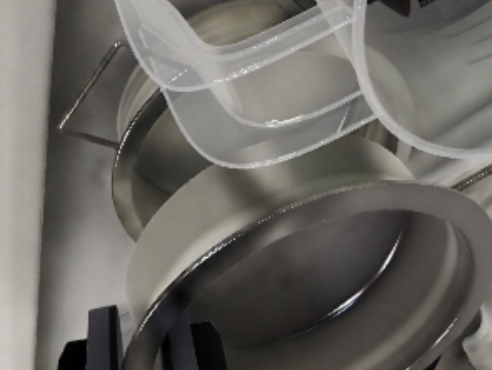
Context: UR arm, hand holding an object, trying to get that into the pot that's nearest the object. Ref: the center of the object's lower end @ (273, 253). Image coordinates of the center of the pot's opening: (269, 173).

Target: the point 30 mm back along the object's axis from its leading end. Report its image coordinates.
(319, 339)

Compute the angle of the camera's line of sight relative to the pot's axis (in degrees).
46 degrees

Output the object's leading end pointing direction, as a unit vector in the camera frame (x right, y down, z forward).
[-0.31, -0.63, 0.72]

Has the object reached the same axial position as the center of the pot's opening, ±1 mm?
no

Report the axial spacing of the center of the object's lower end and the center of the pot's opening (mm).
30.5 mm

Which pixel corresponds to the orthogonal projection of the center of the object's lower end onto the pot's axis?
(301, 244)

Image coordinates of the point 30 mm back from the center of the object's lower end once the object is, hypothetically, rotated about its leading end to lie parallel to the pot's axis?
(310, 344)

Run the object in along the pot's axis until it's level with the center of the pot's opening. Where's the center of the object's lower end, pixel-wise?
(244, 181)

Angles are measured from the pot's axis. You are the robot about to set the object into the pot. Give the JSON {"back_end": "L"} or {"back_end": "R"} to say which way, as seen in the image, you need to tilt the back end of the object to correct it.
{"back_end": "L"}

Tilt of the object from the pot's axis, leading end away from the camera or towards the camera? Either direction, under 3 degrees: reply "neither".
neither

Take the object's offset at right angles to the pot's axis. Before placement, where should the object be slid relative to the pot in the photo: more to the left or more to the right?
It should be slid more to the right.

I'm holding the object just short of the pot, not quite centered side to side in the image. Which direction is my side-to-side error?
Leftward.
